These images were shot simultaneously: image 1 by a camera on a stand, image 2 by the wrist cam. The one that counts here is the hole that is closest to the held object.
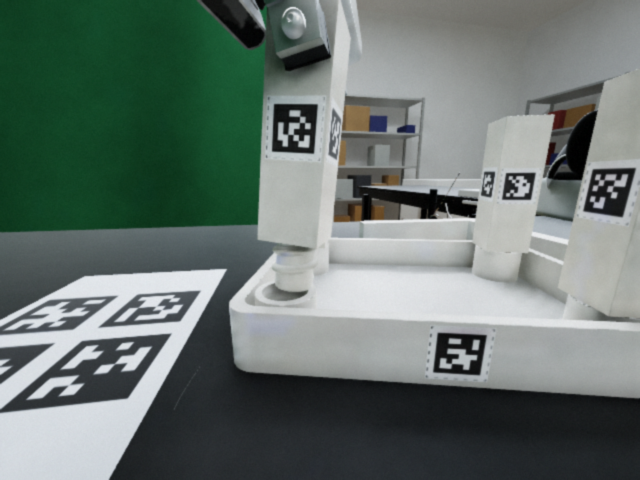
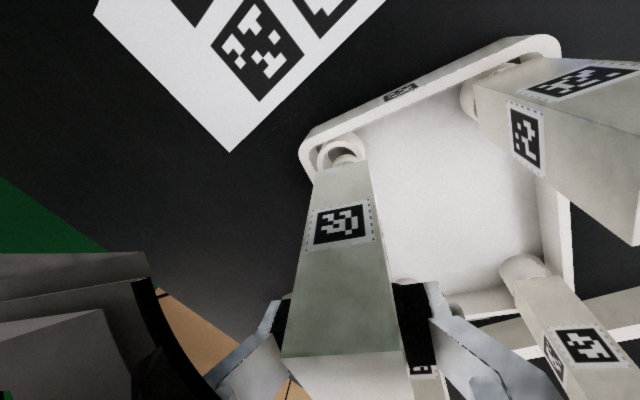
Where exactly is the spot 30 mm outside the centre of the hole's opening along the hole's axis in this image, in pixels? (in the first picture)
[283, 235]

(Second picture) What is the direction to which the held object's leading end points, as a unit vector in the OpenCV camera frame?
[0.08, -0.56, 0.82]

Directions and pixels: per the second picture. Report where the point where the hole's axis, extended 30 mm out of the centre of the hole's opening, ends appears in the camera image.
[335, 183]

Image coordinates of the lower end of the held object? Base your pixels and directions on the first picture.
[293, 285]

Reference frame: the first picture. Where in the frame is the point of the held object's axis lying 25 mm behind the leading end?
[296, 240]

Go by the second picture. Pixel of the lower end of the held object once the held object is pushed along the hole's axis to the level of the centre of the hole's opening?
[347, 166]

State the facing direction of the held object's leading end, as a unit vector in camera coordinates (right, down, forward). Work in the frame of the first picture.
[-0.09, 0.98, 0.20]

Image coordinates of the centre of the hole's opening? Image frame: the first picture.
[285, 290]

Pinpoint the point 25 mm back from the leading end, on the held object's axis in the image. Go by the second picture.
[347, 186]

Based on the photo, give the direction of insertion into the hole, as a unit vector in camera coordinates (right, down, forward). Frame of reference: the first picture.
[0.00, 0.97, 0.24]

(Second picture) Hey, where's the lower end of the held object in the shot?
[347, 167]

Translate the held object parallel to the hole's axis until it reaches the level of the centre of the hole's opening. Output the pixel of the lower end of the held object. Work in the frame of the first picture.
[293, 287]

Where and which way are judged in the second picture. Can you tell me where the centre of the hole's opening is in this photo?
[340, 163]

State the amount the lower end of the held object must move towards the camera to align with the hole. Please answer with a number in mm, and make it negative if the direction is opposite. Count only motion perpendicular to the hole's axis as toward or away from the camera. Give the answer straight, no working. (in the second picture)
1.1

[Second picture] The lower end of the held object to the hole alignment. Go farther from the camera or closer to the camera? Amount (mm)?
1.1 mm closer

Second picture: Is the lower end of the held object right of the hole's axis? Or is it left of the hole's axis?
Right

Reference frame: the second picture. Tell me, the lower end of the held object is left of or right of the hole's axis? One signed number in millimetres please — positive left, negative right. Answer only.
-5.1

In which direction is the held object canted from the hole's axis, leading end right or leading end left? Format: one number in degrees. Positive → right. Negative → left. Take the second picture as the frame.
-5

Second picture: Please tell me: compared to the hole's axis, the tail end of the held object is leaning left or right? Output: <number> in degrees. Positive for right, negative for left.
5

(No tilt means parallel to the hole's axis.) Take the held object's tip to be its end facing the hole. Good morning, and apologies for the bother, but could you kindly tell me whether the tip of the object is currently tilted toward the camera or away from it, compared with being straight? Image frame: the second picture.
Toward

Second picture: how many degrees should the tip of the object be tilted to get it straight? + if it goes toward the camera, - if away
-3°

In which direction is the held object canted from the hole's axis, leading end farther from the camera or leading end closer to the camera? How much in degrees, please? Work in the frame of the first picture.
1° closer
